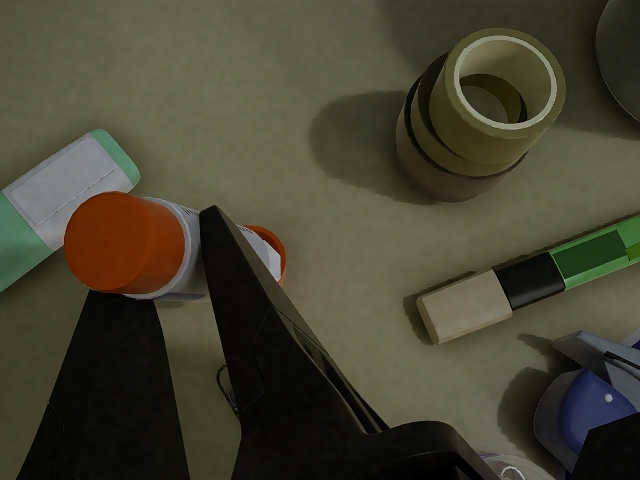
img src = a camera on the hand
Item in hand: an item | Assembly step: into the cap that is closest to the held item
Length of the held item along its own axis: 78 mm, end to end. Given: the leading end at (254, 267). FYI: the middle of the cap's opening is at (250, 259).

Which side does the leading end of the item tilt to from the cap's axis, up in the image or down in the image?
Up
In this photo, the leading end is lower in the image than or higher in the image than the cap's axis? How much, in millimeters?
Lower, 4.1 mm
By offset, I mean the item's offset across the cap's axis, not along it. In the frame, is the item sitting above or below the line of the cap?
Below
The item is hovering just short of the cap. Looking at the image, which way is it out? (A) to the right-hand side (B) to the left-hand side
A
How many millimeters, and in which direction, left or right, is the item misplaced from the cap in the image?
1.5 mm, right
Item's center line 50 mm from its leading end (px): (176, 253)
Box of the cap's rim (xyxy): [219, 230, 280, 288]
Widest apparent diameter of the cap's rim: 62 px
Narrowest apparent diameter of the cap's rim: 59 px
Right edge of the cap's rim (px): (281, 259)
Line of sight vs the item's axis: 20 degrees
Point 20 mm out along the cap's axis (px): (248, 240)
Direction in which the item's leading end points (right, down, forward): [0.25, 0.10, 0.96]
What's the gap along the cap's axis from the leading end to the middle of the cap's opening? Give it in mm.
Unclear from nearly end-on: about 0 to 13 mm. A side view would settle it.
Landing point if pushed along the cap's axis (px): (255, 272)
